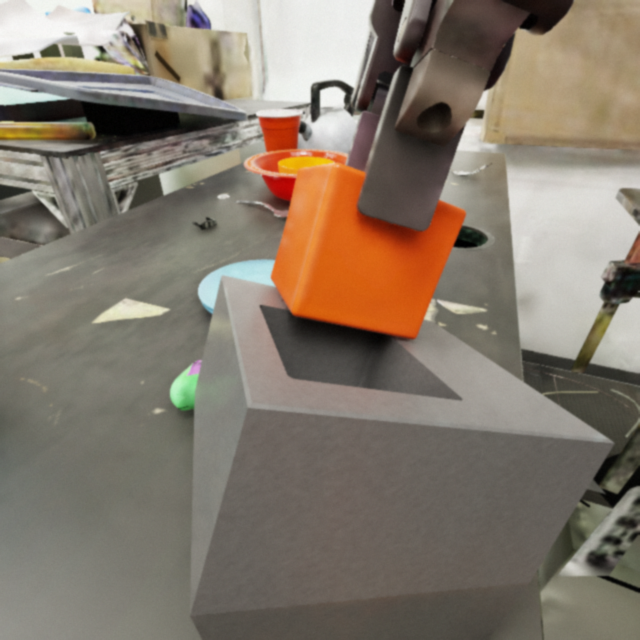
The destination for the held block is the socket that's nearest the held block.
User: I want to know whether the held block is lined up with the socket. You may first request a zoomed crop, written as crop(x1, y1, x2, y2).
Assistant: crop(230, 150, 580, 500)
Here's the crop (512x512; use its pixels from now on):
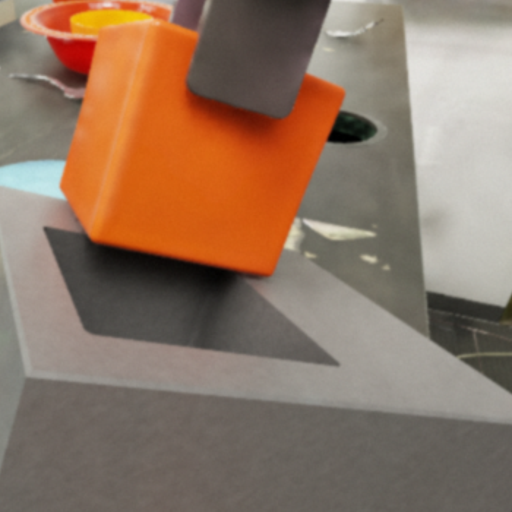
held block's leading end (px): (154, 230)
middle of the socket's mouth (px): (174, 287)
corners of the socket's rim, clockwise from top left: (40, 225), (224, 261), (344, 367), (86, 333)
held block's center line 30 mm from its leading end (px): (191, 116)
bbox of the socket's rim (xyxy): [40, 225, 344, 367]
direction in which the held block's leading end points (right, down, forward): [-0.28, 0.92, 0.27]
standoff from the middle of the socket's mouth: 1 mm
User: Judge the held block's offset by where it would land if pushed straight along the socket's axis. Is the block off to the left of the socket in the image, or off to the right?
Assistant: It's off to the left.
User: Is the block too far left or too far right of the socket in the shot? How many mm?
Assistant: Left, 8 mm
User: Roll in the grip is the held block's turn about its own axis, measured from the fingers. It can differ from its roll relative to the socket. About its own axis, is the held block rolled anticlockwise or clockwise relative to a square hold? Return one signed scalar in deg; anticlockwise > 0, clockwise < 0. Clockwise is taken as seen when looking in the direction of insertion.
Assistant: 12
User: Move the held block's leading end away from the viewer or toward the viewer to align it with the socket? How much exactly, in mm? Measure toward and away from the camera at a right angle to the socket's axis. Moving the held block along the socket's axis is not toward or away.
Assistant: toward, 38 mm
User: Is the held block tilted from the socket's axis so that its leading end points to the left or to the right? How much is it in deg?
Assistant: 0°
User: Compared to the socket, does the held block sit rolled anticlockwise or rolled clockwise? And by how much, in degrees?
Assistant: clockwise, 1°
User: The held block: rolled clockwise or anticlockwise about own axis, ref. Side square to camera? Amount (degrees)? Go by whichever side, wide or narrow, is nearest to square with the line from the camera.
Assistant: anticlockwise, 23°
